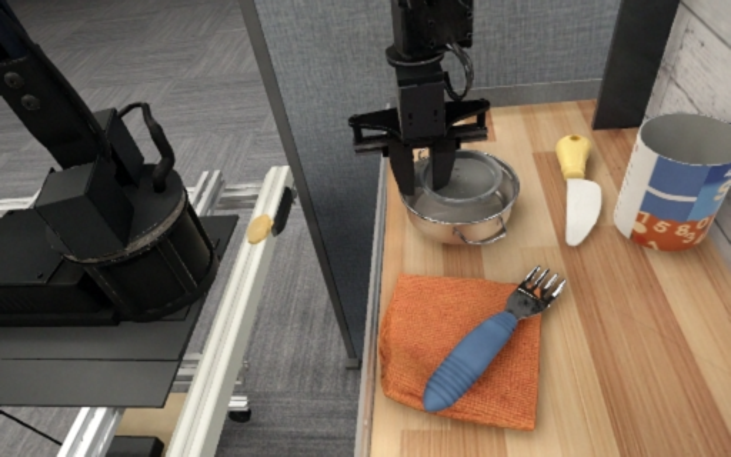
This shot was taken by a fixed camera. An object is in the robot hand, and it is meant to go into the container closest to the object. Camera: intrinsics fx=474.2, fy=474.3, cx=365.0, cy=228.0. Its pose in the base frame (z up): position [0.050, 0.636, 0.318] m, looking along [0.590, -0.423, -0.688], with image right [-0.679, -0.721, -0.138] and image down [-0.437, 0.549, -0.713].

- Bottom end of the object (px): (460, 181)
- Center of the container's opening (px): (457, 183)
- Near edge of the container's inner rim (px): (457, 222)
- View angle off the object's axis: 48°
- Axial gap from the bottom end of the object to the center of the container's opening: 6 mm
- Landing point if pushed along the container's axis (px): (460, 187)
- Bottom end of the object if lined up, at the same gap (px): (457, 177)
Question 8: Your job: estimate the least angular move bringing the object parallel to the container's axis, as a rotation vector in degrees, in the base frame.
[2, 3, 0]
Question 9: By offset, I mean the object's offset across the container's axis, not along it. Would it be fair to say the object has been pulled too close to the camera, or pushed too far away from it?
pulled
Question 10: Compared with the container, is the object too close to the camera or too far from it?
Too close
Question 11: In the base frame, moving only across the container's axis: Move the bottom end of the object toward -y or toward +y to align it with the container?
-y
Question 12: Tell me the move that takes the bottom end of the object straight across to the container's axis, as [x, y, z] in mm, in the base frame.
[4.7, -2.9, 0.0]
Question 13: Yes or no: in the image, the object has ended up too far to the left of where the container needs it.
No
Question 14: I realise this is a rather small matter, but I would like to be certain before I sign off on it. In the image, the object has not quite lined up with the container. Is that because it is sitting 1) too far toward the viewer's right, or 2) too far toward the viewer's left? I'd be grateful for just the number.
1
